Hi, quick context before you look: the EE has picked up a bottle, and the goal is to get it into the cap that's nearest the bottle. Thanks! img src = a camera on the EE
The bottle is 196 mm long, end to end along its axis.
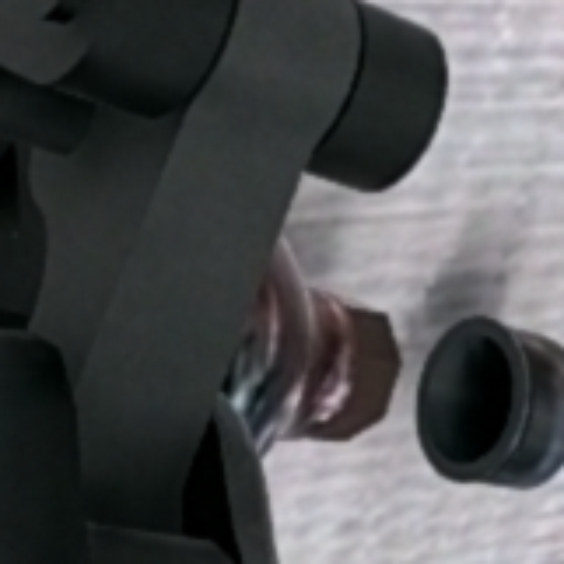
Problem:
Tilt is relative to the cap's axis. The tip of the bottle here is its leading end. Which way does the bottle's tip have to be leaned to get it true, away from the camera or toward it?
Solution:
Toward

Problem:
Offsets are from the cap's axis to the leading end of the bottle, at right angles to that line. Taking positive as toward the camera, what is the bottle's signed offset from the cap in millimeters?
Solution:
-1.8 mm

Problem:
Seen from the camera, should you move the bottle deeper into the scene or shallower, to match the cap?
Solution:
Shallower

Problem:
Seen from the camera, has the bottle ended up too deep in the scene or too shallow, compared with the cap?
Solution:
Too deep

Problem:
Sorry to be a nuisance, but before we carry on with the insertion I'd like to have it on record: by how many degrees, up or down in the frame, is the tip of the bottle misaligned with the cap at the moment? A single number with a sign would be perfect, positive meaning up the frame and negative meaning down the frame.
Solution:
+3°

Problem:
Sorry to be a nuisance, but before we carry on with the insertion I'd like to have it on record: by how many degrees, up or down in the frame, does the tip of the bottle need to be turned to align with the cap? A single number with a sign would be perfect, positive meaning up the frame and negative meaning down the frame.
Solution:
-3°

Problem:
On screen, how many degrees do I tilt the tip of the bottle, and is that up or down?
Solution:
3°, down
